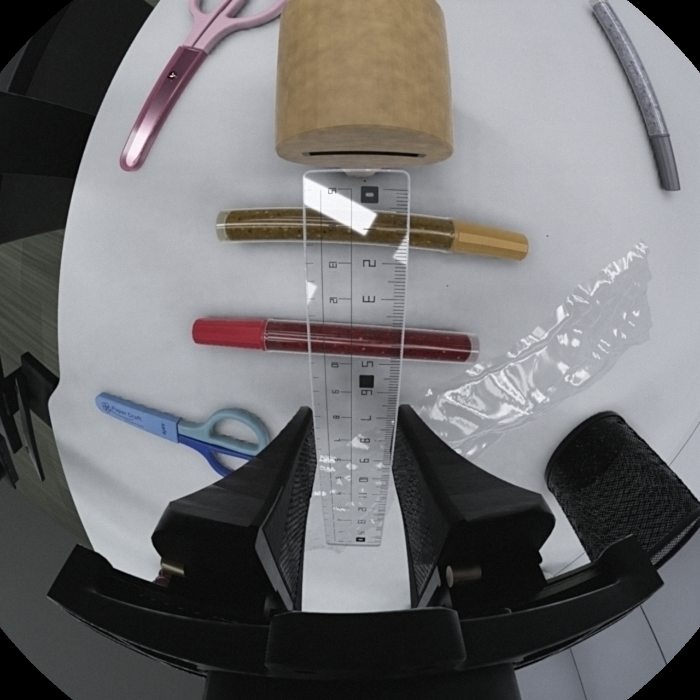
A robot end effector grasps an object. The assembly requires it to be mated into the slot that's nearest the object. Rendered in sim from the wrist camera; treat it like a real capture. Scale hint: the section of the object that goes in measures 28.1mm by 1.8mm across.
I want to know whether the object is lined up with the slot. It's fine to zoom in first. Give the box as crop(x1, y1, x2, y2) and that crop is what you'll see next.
crop(60, 70, 460, 470)
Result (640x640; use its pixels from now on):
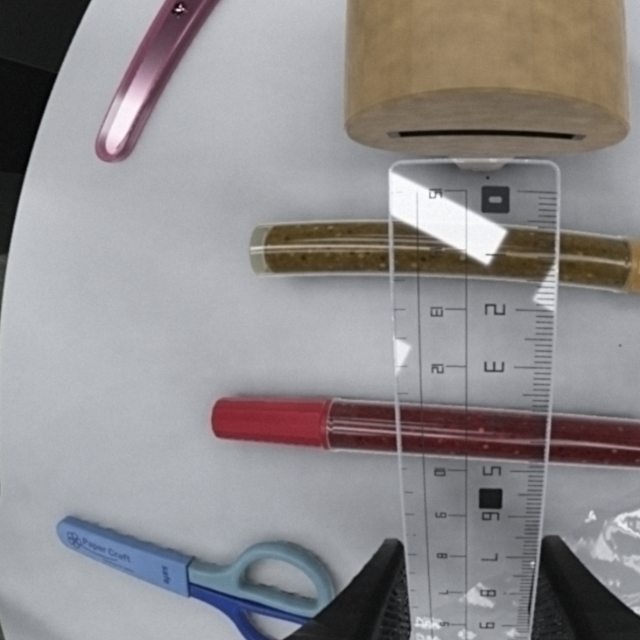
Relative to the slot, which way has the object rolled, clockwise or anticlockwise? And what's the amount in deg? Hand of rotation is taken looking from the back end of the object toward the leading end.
2.5° anticlockwise
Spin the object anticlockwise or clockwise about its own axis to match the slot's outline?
clockwise
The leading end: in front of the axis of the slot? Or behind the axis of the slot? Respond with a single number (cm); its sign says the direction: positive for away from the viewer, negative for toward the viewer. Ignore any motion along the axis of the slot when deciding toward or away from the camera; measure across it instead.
-0.72
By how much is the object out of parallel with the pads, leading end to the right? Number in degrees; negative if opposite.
+0.6
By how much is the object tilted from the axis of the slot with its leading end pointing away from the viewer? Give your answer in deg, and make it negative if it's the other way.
-0.9
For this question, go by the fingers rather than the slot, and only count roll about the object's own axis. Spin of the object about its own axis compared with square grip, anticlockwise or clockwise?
anticlockwise
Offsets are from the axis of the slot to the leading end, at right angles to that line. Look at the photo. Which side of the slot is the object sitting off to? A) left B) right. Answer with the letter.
A
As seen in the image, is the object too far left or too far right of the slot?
Too far left
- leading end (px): (473, 158)
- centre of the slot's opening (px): (487, 132)
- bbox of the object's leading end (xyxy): [390, 160, 558, 162]
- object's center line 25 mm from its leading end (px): (473, 305)
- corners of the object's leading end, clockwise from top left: (390, 160), (558, 160), (557, 162), (391, 162)
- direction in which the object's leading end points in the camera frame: [0.00, -0.91, -0.41]
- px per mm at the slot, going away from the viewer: 1.2
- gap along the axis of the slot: 0.64 cm
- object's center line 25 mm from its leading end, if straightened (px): (474, 305)
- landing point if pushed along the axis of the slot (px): (473, 123)
